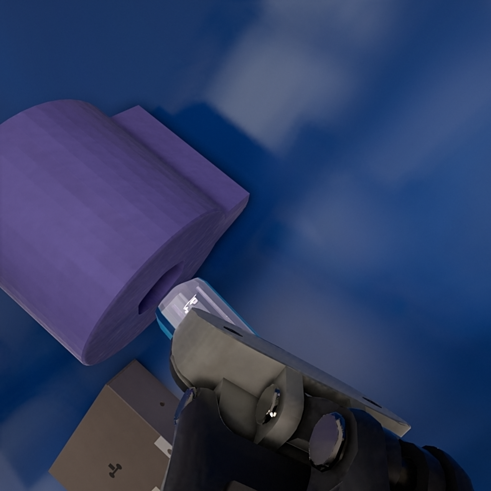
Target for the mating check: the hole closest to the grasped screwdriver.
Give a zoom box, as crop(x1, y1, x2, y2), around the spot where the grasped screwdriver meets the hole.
crop(130, 220, 240, 330)
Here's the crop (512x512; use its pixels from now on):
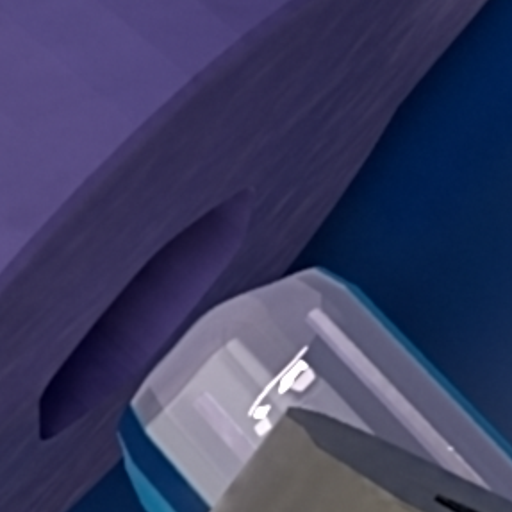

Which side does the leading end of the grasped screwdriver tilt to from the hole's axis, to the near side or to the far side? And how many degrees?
12° to the far side

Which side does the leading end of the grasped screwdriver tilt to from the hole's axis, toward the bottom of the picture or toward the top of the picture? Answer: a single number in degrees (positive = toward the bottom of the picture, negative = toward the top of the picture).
-6

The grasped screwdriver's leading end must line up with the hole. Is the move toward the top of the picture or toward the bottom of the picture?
down

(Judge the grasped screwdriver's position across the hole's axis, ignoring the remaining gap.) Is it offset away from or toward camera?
Away

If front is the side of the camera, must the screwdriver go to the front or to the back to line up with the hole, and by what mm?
To the front, 1.6 mm.
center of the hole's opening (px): (148, 313)
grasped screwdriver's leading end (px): (212, 353)
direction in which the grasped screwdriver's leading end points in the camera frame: [-0.68, -0.64, 0.35]
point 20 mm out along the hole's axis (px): (344, 483)
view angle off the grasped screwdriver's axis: 68°
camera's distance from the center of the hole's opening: 14.9 cm
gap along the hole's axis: 5.4 mm
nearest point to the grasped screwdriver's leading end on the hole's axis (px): (201, 359)
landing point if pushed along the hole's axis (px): (159, 307)
